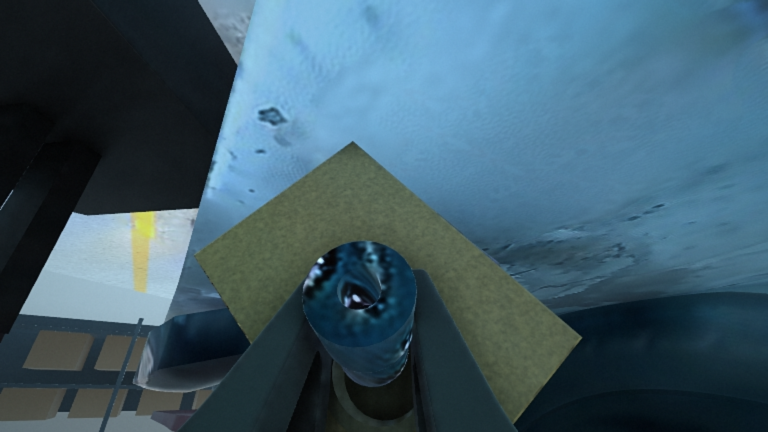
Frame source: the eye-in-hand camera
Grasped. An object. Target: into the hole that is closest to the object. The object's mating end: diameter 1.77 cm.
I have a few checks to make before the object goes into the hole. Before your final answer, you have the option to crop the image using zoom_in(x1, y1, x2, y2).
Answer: zoom_in(260, 182, 510, 432)
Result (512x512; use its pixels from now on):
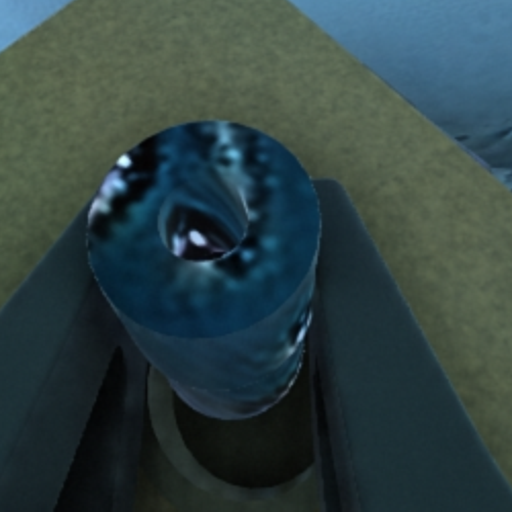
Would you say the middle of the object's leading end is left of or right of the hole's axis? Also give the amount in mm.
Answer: Left, 1 mm
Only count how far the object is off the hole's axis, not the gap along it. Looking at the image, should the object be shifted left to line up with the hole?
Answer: No
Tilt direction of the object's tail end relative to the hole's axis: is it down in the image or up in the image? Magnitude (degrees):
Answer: Up, 9.8 deg
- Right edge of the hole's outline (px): (346, 382)
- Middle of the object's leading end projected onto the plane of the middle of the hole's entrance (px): (233, 343)
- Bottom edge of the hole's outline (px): (245, 501)
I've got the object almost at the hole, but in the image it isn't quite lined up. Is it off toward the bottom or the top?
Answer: top
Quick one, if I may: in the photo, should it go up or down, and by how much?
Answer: Down, 4 mm
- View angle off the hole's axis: 5.2 deg
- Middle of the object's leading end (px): (232, 341)
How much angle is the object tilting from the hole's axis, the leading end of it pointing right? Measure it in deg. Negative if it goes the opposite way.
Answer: -1.0
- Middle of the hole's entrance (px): (246, 382)
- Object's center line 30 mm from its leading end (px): (206, 230)
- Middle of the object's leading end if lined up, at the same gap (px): (245, 382)
